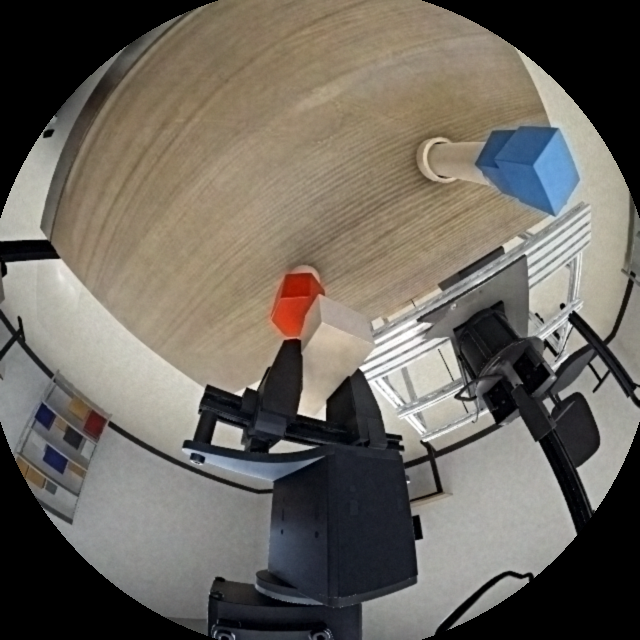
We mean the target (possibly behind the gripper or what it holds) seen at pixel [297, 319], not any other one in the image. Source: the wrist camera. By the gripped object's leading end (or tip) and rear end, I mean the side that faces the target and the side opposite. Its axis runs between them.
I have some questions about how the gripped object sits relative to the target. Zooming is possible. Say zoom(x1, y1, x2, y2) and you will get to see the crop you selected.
zoom(240, 270, 400, 430)
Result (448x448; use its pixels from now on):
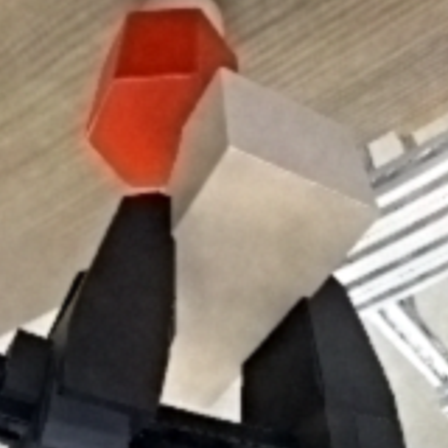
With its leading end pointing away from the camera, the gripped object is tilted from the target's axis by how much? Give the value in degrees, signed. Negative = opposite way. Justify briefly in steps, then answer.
If it were straight, the gripped object would be seen about 43° from end-on
It's seen about 39° from end-on
Its rear end leans 43 - 39 = 4° towards the camera, so its leading end points away from the camera
Answer: 4
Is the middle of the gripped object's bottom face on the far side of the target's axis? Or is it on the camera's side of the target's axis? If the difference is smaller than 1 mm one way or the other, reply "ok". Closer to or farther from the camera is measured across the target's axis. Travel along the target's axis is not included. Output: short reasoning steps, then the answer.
Leading end at (210, 210), target at (161, 137)
Gap along the axis ≈ 39.9 mm
Pushed straight on, it lands at (209, 106)
Its miss has a component of 33.7 px towards the camera
Scale that way ≈ 3.02 px/mm
Offset = 33.7 / 3.02 = 11.2 mm
Answer: camera's side
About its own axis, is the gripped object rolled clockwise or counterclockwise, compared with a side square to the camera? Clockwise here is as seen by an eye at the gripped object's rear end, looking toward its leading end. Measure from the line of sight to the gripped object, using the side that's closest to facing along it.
clockwise
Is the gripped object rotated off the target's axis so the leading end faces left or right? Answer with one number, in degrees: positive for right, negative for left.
-1
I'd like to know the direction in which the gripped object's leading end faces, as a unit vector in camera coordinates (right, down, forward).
[-0.05, -0.54, 0.84]
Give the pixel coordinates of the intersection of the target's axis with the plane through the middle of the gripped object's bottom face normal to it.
(152, 243)
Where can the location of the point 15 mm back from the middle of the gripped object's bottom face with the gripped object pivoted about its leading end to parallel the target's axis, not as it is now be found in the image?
(211, 261)
